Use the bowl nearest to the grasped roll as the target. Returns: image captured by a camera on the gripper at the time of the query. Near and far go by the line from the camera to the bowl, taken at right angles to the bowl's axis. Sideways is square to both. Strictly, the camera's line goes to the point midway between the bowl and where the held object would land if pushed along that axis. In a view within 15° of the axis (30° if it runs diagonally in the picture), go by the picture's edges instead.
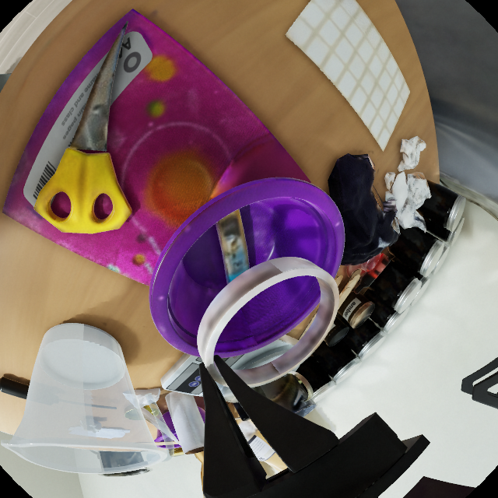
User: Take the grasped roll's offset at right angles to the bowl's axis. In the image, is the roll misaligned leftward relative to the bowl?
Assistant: Yes
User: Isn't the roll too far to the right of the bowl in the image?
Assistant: No
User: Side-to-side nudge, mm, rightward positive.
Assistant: 11.1 mm
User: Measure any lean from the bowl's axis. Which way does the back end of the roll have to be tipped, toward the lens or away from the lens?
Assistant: Away from the lens
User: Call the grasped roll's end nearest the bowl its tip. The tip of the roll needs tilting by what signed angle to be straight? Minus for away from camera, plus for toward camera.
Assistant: +7°
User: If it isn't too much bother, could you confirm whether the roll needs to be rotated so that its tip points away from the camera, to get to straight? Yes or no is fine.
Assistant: No
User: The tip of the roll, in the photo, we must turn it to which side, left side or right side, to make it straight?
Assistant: right
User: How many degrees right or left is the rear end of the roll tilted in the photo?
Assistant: 4° right.
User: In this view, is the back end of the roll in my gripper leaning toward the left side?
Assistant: No
